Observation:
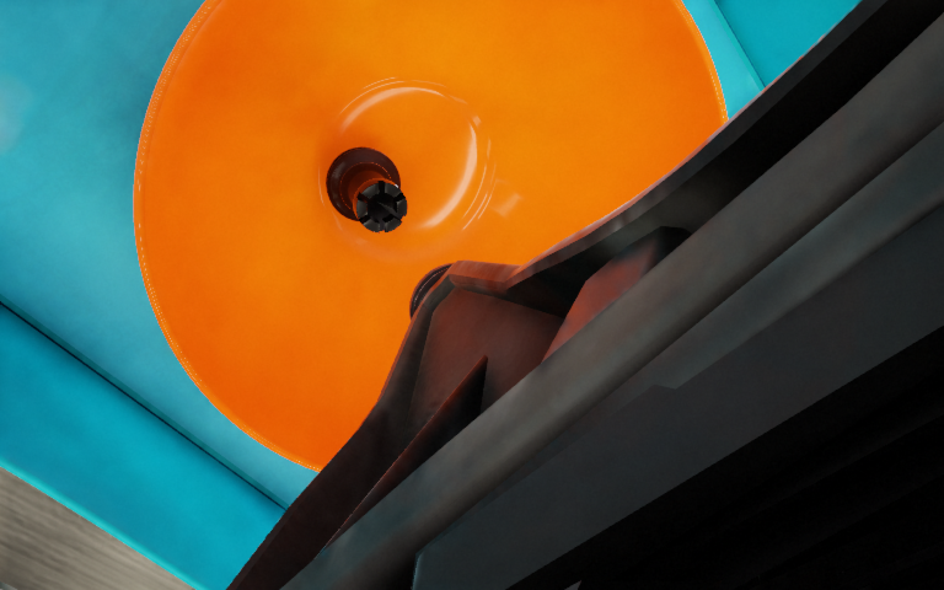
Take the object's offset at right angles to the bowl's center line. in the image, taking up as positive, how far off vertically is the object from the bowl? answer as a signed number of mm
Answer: -15 mm
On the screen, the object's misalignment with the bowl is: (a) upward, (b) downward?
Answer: (b) downward
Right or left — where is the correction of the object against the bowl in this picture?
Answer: Right
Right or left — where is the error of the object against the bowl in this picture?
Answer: Left
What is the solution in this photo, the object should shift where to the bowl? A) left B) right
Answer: B
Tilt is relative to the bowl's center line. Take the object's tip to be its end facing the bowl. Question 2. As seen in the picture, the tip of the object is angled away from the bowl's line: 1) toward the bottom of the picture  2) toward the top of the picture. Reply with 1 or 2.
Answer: 1
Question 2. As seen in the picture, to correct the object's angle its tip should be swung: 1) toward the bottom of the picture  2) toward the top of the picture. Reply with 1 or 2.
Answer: 2
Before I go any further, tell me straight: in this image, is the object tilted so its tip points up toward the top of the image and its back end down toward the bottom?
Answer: No
